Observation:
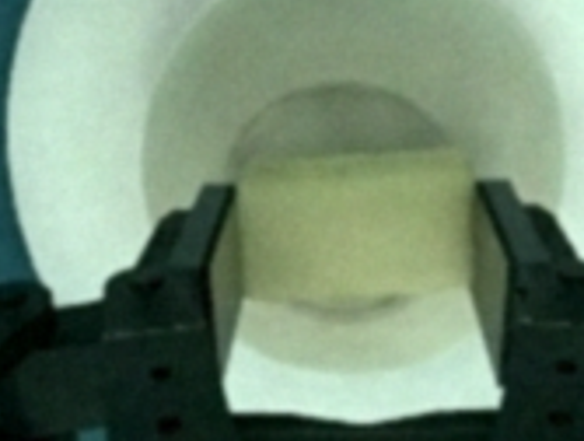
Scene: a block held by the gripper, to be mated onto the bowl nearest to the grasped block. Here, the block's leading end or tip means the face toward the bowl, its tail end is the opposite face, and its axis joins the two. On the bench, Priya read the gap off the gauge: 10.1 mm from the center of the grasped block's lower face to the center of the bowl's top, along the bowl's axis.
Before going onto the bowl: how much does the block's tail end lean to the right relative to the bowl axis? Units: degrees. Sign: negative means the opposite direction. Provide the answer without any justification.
+4
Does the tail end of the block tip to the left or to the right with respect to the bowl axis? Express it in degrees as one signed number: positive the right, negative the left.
+4
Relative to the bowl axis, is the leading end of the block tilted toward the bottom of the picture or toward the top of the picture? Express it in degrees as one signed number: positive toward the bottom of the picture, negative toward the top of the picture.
-5
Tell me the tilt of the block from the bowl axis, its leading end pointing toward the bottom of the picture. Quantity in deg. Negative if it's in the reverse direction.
-5
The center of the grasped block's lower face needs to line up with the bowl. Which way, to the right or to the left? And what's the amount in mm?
3.7 mm left
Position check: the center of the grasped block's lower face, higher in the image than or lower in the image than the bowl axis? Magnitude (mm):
1.0 mm higher
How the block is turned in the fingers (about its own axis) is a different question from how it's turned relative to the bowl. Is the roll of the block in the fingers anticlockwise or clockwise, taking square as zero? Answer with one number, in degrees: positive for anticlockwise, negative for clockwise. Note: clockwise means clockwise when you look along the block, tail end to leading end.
+3
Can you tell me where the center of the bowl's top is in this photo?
(340, 204)
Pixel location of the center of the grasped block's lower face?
(355, 211)
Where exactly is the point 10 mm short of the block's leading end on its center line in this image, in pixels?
(356, 229)
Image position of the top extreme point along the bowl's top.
(340, 83)
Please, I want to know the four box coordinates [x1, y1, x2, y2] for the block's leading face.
[240, 145, 465, 273]
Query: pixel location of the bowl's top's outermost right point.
(461, 206)
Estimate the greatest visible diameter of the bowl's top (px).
239
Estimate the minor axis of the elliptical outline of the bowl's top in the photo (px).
230
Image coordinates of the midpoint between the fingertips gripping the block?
(356, 241)
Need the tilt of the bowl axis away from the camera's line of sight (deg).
14
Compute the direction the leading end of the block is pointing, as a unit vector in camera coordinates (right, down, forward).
[0.02, -0.20, 0.98]
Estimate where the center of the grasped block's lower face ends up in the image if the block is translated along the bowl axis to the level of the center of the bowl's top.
(358, 200)
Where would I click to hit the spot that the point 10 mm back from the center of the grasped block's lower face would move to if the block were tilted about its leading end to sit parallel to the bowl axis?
(352, 224)
